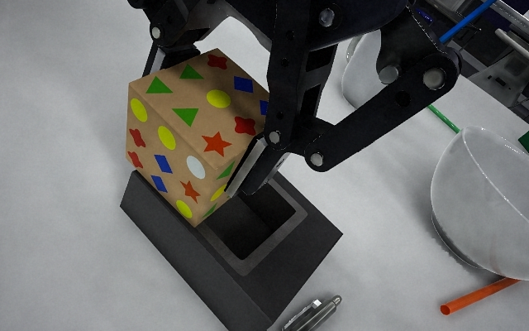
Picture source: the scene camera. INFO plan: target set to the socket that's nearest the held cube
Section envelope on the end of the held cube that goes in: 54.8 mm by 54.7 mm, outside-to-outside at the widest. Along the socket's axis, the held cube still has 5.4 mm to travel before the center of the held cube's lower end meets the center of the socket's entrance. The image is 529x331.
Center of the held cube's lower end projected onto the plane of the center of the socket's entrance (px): (192, 173)
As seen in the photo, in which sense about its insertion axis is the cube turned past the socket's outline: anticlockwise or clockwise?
anticlockwise
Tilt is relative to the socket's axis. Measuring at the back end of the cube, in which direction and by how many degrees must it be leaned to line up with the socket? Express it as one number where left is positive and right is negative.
-4°
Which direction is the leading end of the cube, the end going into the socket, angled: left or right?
right
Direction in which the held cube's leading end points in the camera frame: [-0.33, 0.55, 0.76]
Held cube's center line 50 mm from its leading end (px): (215, 106)
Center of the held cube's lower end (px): (195, 167)
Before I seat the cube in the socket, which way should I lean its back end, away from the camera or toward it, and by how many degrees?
Away from the camera, by 12 degrees.
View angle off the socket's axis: 46 deg
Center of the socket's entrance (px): (236, 197)
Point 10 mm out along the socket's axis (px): (244, 187)
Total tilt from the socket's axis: 13 deg
